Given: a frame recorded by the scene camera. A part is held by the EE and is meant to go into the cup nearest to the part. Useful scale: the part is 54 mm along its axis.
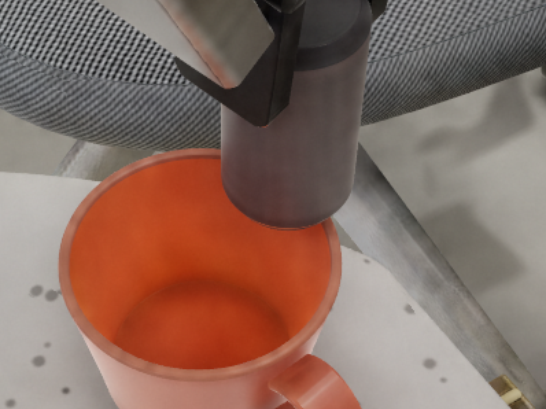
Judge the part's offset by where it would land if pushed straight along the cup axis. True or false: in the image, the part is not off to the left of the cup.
True

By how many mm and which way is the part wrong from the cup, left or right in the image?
18.0 mm right

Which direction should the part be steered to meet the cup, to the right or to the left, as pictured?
It should be steered to the left.

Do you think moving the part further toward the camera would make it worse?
No
